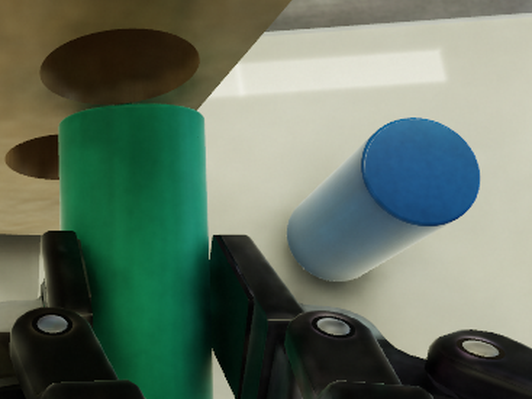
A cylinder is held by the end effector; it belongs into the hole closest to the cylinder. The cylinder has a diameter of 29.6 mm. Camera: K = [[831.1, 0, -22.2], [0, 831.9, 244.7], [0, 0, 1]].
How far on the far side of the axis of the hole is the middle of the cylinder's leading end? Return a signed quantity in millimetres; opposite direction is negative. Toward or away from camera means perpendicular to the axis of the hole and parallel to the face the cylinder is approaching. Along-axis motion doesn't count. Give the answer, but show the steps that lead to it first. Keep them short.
Leading end at (130, 121), hole at (118, 69)
Gap along the axis ≈ 5.9 mm
Pushed straight in, it lands at (128, 95)
Its miss has a component of 26.2 px farther from the camera
Scale that way ≈ 2.25 px/mm
Offset = 26.2 / 2.25 = 11.6 mm
Final answer: +11.6

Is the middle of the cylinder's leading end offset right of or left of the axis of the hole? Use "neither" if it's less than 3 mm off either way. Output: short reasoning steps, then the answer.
Leading end at (130, 121), hole at (118, 69)
Gap along the axis ≈ 5.9 mm
Pushed straight in, it lands at (128, 95)
Its miss has a component of 8.9 px right
Scale that way ≈ 5.03 px/mm
Offset = 8.9 / 5.03 = 1.8 mm
Final answer: neither

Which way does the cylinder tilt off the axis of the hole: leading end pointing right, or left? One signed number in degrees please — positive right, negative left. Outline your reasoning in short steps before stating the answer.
Leading end at (130, 121)
50 mm back along its center line: (136, 365)
If it were straight, that would be at (144, 363)
The difference has a component of 8.7 px left
At about 5.2 px/mm, that's 8.7 / 5.2 = 1.7 mm
Its back end leans asin(1.7 / 50) = 2° that way, so its leading end points right
Final answer: +2

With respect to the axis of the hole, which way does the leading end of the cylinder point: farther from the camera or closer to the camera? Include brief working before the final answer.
If it were straight, the cylinder would be seen about 66° from end-on
It's seen about 77° from end-on
Its back end leans 77 - 66 = 11° farther from the camera, so its leading end points closer to the camera
Final answer: Closer
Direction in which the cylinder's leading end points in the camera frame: [-0.01, -1.00, 0.09]
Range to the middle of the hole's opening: 16.9 cm
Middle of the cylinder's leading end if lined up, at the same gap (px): (120, 97)
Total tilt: 11 degrees
